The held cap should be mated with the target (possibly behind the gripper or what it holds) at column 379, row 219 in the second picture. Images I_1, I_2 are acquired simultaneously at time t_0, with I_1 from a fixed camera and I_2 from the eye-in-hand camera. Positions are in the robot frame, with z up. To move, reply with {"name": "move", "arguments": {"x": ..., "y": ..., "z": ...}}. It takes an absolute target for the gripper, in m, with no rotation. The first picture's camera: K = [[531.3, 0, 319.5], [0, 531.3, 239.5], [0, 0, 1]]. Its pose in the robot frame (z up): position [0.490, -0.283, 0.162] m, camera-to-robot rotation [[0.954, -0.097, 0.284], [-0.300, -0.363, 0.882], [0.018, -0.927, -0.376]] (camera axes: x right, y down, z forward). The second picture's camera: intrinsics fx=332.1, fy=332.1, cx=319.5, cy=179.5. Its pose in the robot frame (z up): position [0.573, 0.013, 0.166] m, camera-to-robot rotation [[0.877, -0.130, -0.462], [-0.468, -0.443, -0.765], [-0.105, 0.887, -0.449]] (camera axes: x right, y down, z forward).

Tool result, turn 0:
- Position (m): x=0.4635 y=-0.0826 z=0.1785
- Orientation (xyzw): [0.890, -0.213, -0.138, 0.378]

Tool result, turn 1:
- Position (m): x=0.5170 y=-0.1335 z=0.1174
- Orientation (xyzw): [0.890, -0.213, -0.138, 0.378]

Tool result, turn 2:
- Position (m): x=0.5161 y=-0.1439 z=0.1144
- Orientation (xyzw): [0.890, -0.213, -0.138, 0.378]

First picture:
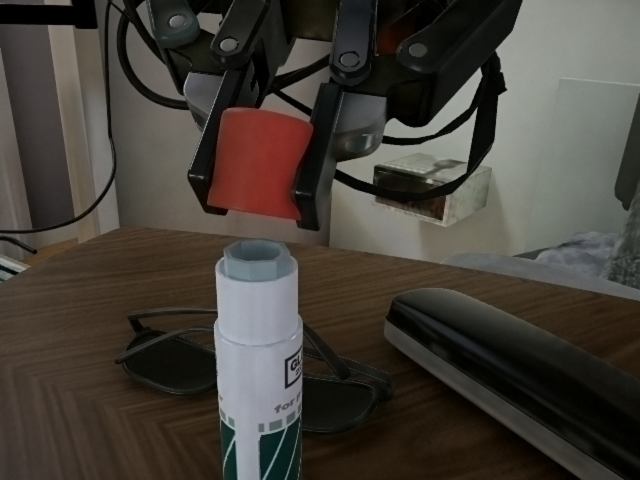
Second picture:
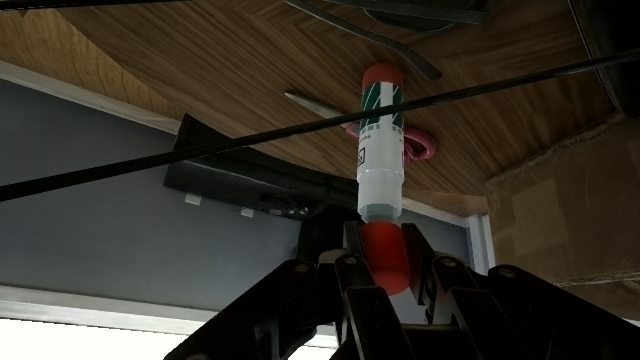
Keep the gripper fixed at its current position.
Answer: {"name": "move", "arguments": {"x": 0.5161, "y": -0.1439, "z": 0.1144}}
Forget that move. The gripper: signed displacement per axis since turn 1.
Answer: x=-0.0009 y=-0.0104 z=-0.0030
